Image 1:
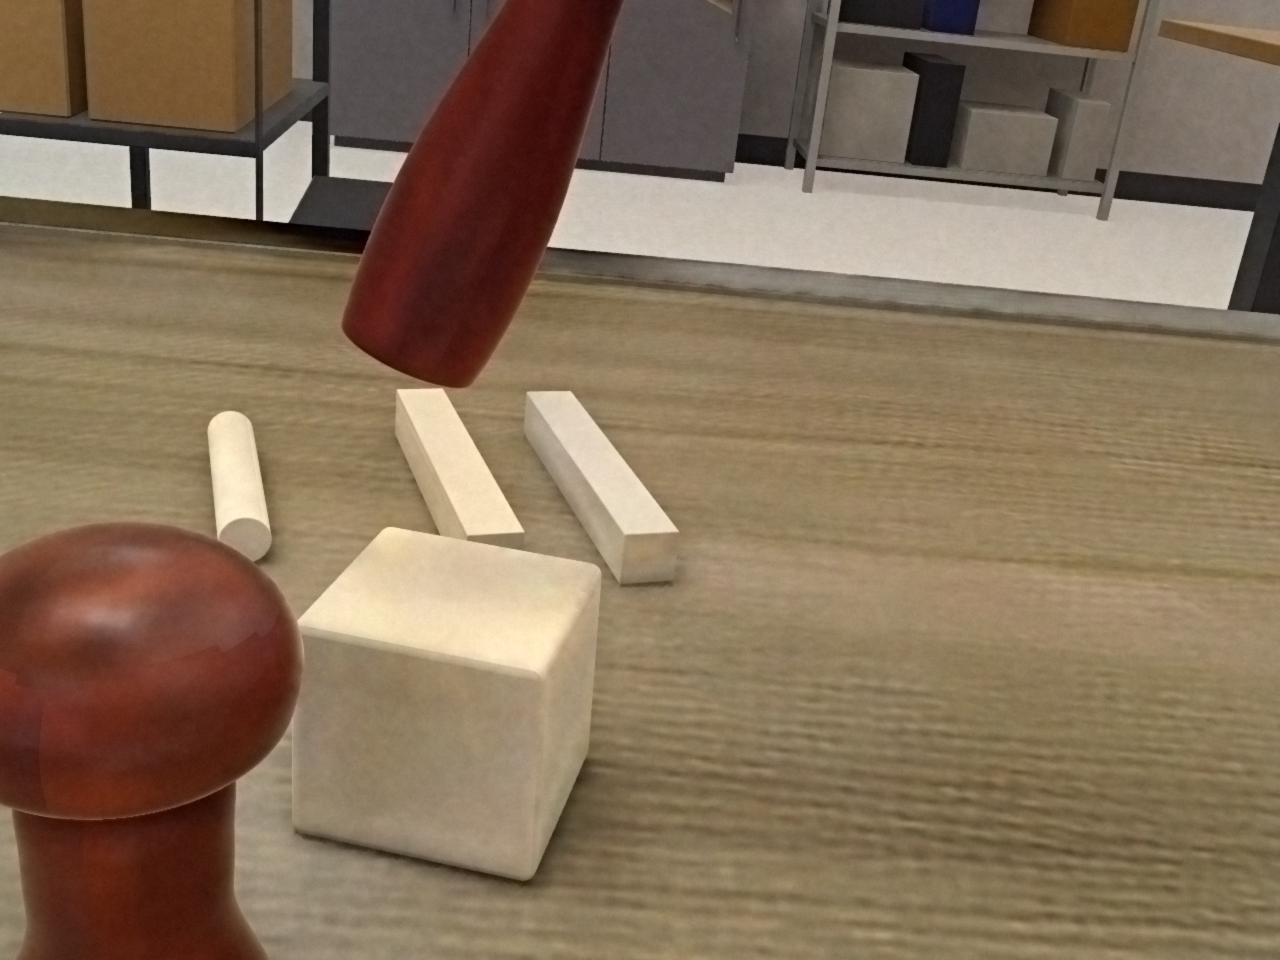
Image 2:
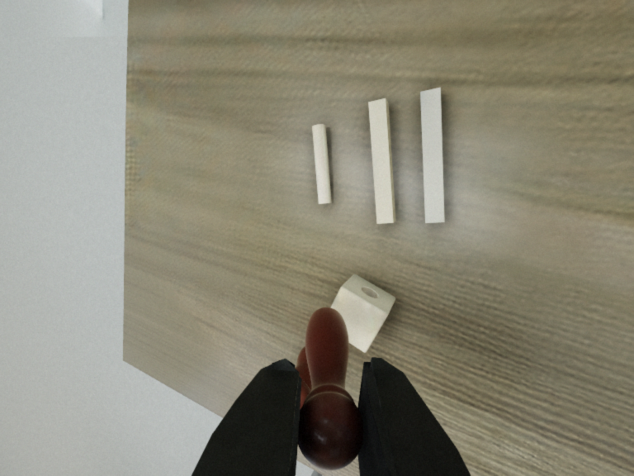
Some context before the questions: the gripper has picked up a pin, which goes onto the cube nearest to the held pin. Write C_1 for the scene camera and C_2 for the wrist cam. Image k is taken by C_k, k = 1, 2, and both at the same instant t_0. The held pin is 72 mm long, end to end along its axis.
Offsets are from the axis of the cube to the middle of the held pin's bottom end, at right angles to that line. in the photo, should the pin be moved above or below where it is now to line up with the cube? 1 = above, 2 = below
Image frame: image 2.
2
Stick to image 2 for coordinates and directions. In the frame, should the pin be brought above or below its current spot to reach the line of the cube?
Below
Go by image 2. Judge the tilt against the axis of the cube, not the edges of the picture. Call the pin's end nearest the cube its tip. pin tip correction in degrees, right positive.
21
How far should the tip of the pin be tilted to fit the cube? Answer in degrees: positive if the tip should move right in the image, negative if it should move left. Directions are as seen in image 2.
+21°
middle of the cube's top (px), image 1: (457, 589)
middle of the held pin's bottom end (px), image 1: (406, 356)
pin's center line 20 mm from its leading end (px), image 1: (477, 201)
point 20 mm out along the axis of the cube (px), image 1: (465, 435)
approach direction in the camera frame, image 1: [-0.10, 0.91, 0.39]
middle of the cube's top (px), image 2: (353, 320)
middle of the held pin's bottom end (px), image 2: (326, 323)
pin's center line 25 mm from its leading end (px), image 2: (327, 350)
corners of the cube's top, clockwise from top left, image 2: (340, 286), (388, 314), (365, 354), (321, 325)
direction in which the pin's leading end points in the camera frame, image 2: [0.02, -0.14, 0.99]
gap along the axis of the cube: 26.2 mm
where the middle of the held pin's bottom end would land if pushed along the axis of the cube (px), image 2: (342, 303)
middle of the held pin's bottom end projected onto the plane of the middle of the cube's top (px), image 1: (399, 556)
